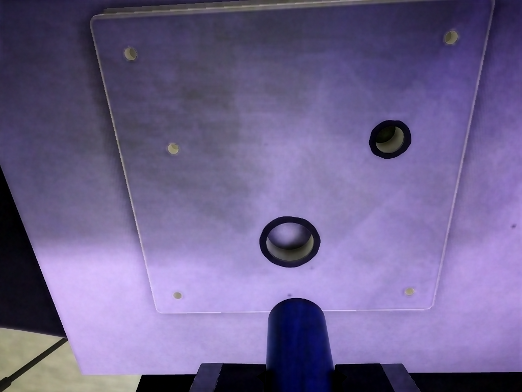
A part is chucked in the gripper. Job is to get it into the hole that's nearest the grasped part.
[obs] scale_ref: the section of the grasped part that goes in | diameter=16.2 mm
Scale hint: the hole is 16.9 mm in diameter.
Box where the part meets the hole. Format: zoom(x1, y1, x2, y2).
zoom(120, 92, 420, 392)
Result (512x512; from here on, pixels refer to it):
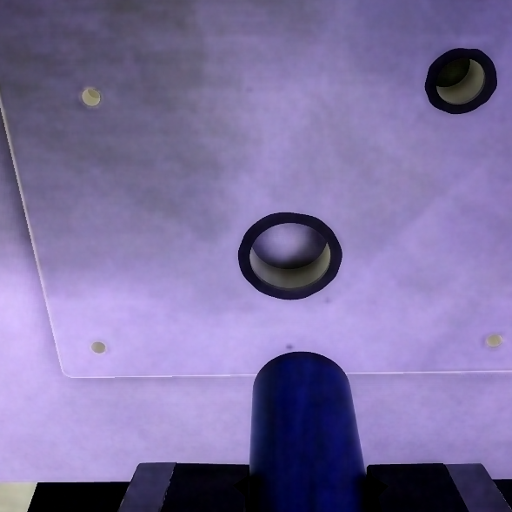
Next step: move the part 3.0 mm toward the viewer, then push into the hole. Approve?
No. Tilt the part's rear end 7° away from the viewer, pivoting on its leading end. Then make that move, and slide it straight in.
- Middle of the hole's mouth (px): x=290, y=257
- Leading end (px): x=301, y=391
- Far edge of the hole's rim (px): x=292, y=290
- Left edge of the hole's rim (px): x=249, y=260
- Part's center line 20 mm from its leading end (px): x=306, y=486
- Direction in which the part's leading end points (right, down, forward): [0.05, -0.33, 0.94]
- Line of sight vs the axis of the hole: 34°
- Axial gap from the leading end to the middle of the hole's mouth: 34.9 mm
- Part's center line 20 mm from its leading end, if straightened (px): x=309, y=499
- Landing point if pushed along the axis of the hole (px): x=292, y=269
